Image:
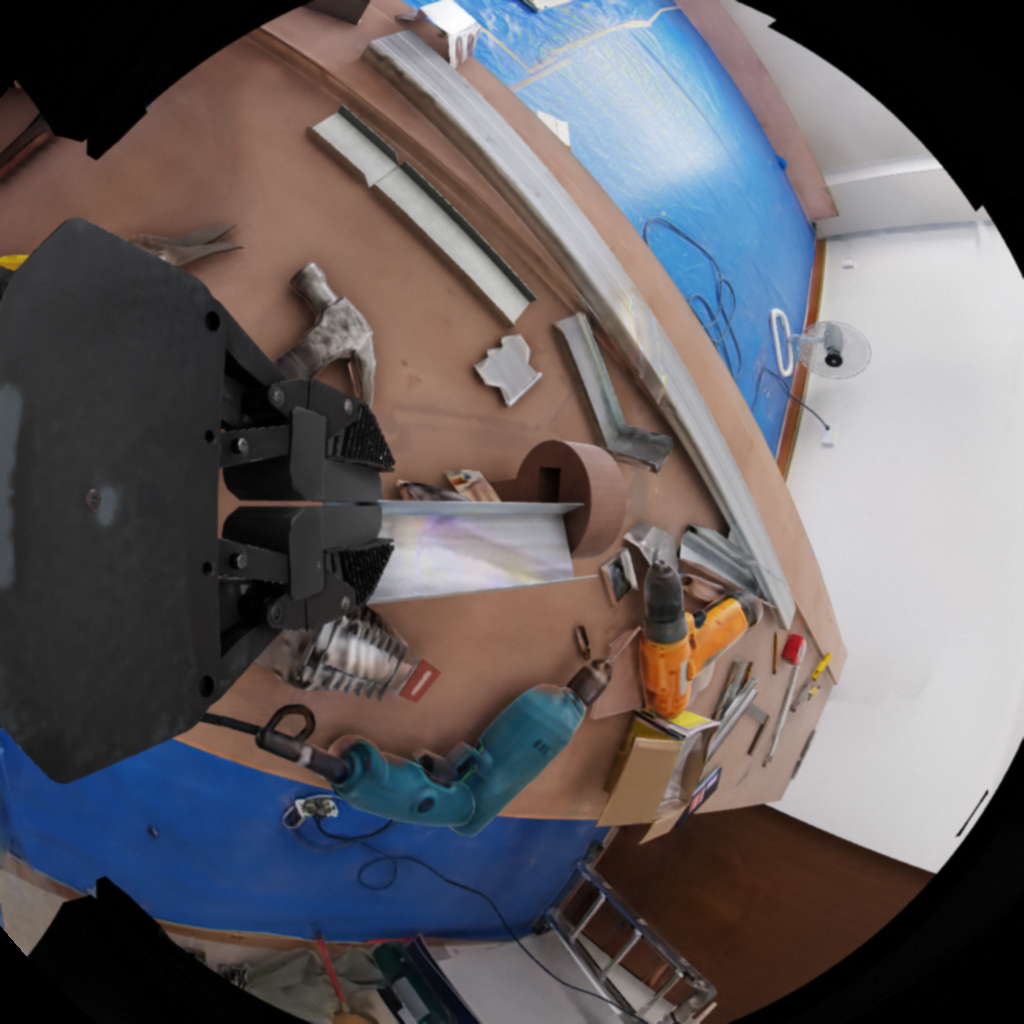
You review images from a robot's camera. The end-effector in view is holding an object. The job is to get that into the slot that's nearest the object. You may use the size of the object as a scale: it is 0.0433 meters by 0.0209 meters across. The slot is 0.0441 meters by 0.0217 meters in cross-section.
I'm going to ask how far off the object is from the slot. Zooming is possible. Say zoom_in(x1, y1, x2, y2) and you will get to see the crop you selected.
zoom_in(350, 400, 700, 750)
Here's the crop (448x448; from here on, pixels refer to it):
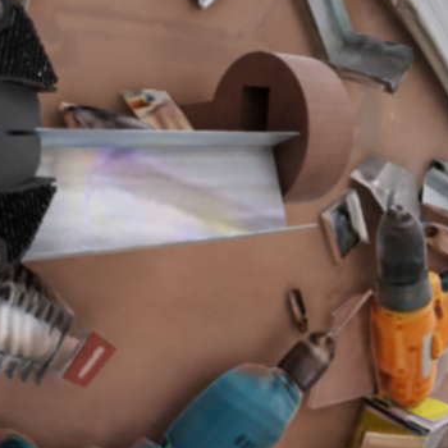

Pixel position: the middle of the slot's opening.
[252, 129]

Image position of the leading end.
[293, 183]

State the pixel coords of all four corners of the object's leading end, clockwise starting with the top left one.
[270, 145], [299, 132], [317, 225], [287, 232]

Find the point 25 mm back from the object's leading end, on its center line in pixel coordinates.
[252, 186]

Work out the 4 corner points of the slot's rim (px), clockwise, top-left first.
[242, 85], [269, 86], [263, 175], [237, 168]

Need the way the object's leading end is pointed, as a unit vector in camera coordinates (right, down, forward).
[0.81, 0.00, 0.58]

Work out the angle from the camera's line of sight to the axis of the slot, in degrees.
50

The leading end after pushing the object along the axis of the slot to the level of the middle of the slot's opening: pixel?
[296, 183]

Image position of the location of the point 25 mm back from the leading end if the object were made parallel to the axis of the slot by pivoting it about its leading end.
[252, 186]

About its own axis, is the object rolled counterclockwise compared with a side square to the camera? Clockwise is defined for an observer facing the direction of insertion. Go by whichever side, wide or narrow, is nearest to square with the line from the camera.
yes

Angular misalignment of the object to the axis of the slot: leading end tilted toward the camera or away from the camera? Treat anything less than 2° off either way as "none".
none

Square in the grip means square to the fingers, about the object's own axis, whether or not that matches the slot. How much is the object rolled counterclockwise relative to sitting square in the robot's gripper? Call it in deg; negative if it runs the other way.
17

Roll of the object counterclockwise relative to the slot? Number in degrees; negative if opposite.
23

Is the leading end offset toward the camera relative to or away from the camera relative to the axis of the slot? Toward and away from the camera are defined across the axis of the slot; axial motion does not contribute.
toward
